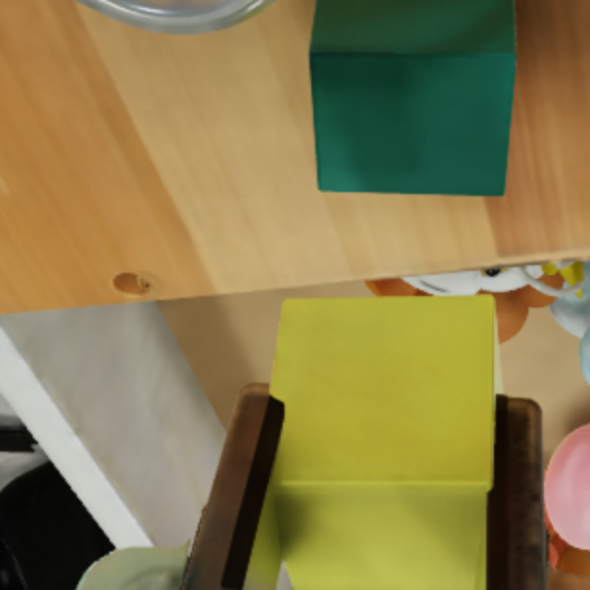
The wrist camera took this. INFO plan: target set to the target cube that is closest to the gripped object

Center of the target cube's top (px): (411, 128)
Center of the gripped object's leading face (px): (398, 357)
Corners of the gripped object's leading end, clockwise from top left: (282, 296), (494, 292), (505, 412), (315, 414)
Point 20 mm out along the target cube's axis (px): (406, 229)
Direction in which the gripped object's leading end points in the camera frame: [0.08, -0.73, 0.67]
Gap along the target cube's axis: 28.6 mm
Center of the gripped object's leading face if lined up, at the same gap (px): (403, 278)
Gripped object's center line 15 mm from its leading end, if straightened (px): (394, 447)
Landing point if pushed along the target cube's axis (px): (406, 210)

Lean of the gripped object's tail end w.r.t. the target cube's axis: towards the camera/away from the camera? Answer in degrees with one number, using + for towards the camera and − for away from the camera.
0

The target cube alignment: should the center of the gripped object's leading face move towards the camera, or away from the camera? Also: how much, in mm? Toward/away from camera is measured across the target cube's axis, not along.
17.9 mm towards

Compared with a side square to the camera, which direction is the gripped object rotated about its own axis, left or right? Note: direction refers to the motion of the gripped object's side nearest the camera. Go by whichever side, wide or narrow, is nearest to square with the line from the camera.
Left

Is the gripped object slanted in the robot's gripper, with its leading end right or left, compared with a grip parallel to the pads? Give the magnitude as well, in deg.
1 degree right

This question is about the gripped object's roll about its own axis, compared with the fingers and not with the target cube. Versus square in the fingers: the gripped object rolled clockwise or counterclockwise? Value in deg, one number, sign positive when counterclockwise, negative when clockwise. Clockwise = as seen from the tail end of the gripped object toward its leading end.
+7

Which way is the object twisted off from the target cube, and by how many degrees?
Counterclockwise, 6°

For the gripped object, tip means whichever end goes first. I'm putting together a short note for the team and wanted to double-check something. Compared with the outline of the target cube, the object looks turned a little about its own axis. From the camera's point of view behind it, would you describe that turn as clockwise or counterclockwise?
Counterclockwise
